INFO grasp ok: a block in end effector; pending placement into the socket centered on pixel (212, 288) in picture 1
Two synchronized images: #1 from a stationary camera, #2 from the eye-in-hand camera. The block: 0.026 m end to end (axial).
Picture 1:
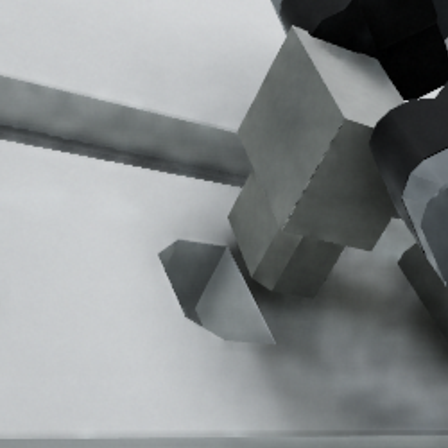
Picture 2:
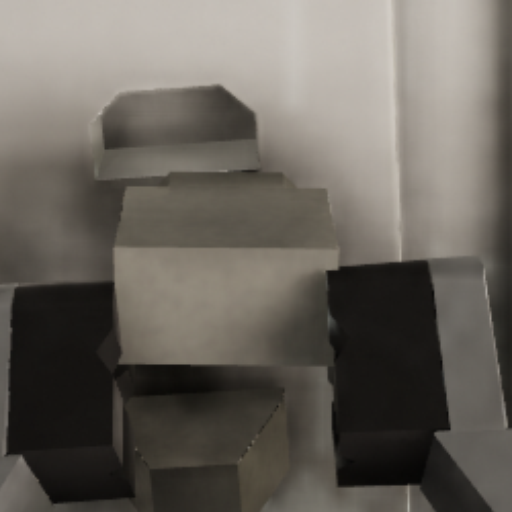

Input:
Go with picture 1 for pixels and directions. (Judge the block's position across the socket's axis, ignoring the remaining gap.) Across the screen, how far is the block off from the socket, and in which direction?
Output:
3.9 mm to the right

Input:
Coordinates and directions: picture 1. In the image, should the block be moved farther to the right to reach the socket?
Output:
No

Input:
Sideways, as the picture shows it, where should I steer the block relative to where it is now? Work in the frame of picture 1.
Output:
Further left

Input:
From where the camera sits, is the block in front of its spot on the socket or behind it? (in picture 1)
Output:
behind

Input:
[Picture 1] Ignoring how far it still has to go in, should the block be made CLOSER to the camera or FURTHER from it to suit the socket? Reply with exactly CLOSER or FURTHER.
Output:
CLOSER
